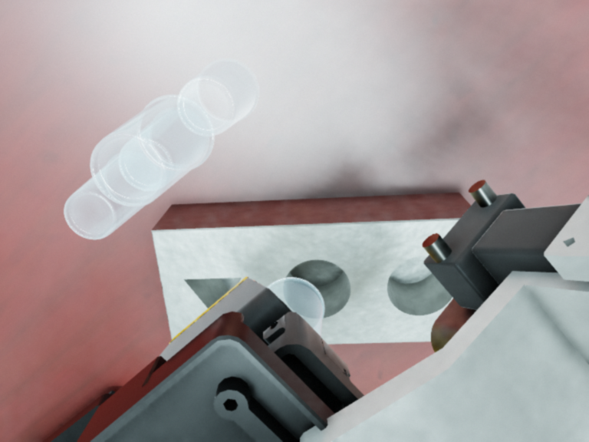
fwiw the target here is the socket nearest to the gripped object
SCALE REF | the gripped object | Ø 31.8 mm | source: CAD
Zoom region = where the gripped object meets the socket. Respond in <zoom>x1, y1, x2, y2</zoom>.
<zoom>170, 190, 390, 410</zoom>
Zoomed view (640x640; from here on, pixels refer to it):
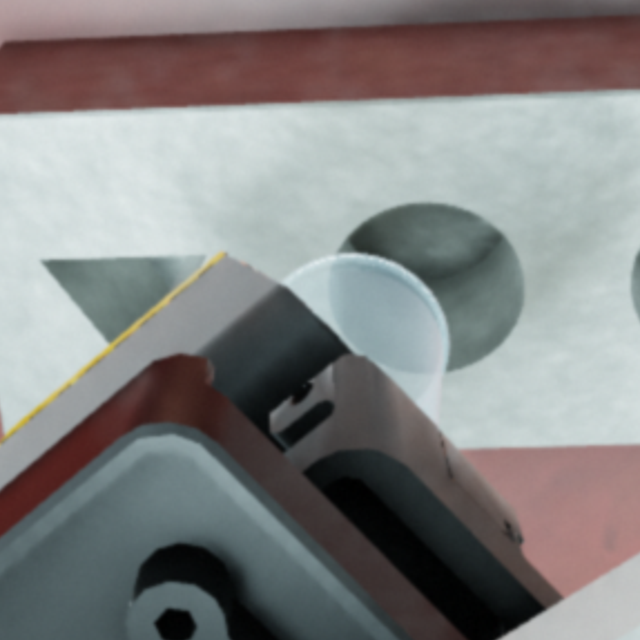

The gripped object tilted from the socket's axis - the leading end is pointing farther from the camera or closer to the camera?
Farther

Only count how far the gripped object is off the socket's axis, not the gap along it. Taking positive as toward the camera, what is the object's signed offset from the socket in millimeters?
-1 mm

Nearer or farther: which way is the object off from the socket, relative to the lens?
Farther

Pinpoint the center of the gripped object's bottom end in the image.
(352, 343)

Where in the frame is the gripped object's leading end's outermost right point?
(449, 346)

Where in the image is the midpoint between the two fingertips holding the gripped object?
(346, 457)

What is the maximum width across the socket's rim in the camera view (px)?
197

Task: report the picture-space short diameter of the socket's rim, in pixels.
171

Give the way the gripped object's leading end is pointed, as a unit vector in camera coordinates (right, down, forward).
[0.03, -0.24, 0.97]

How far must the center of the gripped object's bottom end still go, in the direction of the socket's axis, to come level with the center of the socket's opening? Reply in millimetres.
16 mm

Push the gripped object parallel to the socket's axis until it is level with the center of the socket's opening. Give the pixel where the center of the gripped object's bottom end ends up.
(356, 293)
